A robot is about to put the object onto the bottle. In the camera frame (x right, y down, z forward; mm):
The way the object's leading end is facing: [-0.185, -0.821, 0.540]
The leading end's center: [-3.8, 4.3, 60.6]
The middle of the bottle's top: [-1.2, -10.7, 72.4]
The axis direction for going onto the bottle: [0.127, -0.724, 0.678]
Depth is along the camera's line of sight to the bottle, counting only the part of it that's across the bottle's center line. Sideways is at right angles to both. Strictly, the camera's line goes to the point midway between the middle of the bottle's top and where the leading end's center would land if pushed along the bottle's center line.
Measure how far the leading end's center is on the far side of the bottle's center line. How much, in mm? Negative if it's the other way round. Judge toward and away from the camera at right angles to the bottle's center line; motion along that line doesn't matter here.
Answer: 1.7
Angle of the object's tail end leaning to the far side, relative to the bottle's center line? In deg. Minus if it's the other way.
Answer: 6.6
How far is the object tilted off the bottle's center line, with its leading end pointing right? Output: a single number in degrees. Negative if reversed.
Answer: -19.4
